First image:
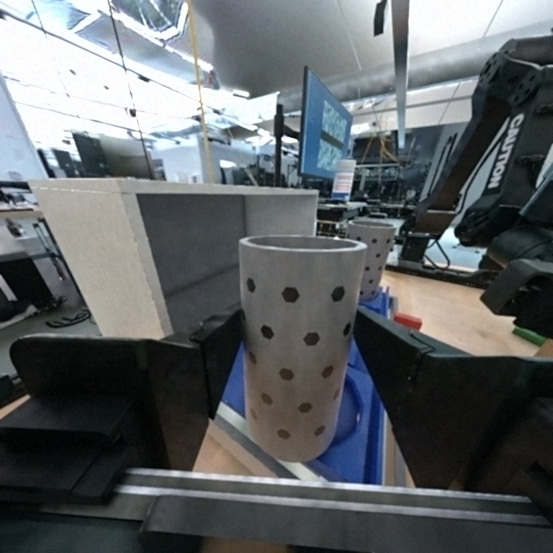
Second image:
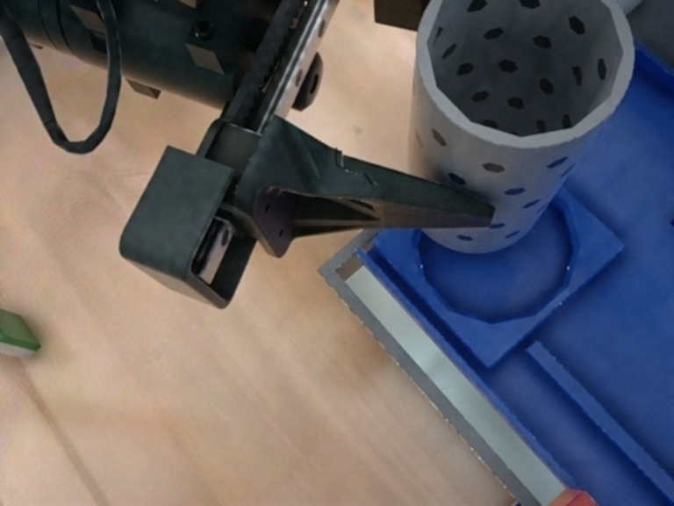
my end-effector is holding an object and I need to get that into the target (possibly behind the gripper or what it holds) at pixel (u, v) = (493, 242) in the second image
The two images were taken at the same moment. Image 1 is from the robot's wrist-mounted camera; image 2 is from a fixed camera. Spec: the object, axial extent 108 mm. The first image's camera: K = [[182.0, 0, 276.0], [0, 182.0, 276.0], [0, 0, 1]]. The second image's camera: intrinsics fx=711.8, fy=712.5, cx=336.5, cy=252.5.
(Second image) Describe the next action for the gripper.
Swing the object's rear end 7 deg left, pivoting on its leading end. Move the object 0.009 m right and 0.023 m closer to the camera. Then push it straight in.
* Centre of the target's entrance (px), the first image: [315, 391]
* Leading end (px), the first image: [290, 406]
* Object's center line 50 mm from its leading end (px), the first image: [294, 342]
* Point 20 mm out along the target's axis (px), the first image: [318, 373]
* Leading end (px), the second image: [473, 186]
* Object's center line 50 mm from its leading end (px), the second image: [491, 136]
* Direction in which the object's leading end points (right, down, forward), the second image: [0.06, 0.25, 0.97]
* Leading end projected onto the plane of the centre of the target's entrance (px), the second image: [474, 190]
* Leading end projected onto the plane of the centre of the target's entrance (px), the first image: [289, 411]
